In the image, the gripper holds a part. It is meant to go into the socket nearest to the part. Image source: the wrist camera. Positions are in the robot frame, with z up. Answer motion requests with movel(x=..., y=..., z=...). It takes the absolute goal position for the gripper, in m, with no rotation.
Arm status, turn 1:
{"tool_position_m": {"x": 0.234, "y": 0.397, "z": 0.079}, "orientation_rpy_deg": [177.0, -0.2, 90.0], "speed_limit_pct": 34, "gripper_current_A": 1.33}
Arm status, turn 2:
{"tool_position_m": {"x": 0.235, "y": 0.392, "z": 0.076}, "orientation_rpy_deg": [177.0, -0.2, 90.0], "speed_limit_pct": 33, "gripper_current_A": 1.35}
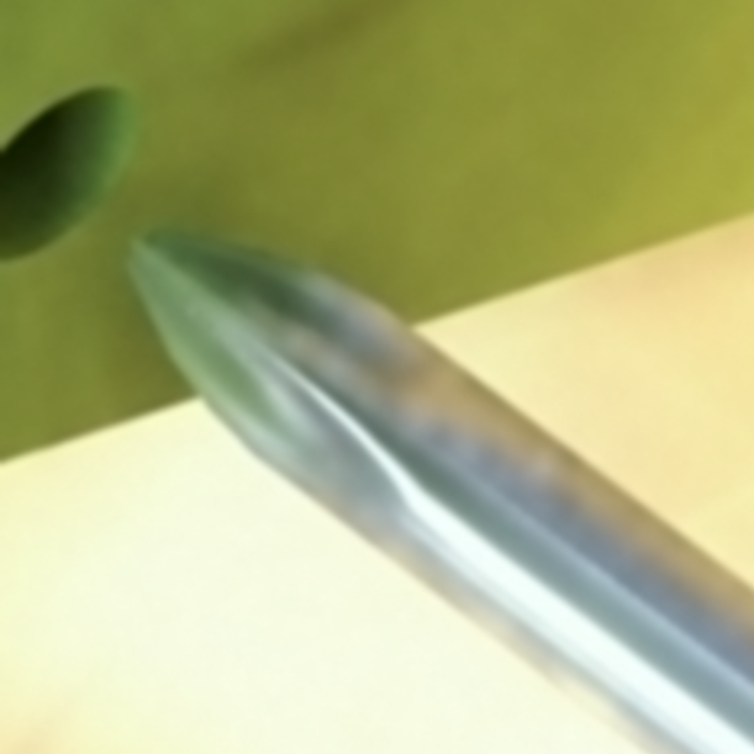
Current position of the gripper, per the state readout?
{"x": 0.235, "y": 0.392, "z": 0.076}
